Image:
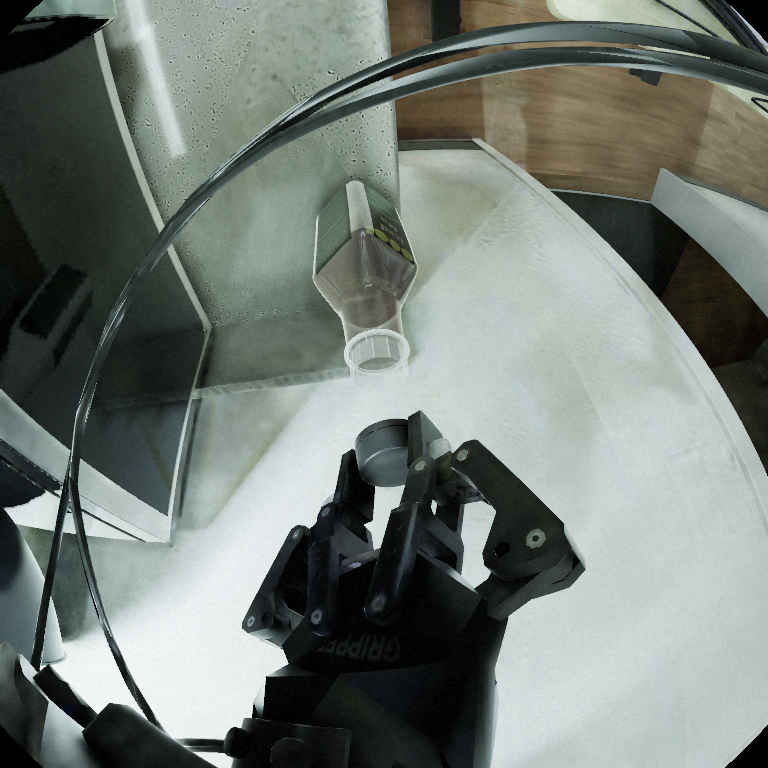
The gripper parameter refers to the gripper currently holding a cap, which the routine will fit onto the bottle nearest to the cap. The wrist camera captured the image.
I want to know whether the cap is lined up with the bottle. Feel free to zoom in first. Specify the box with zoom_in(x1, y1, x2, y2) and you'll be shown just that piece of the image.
zoom_in(300, 320, 520, 540)
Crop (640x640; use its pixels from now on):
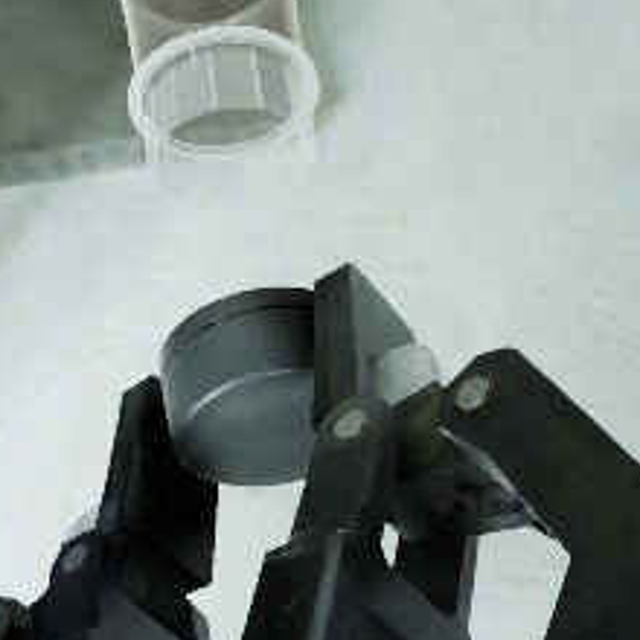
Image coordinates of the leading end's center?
[261, 352]
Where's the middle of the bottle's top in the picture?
[232, 160]
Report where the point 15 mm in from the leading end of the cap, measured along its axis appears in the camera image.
[276, 421]
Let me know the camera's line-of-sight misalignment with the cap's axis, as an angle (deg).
56 degrees
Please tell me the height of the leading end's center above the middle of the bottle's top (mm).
36.6 mm
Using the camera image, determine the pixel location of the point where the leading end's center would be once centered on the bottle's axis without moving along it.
[255, 323]
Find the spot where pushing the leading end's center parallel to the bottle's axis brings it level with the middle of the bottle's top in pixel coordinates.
[238, 194]
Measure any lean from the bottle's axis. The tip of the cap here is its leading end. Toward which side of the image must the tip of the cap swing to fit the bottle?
Right
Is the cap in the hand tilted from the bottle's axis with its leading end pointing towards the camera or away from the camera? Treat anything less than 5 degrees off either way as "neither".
Away
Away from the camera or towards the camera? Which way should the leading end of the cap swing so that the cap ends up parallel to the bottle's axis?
Towards
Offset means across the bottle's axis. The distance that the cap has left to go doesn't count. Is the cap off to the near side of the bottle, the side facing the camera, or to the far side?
far
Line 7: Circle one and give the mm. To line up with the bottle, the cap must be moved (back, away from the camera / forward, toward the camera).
Forward, toward the camera, 11.1 mm
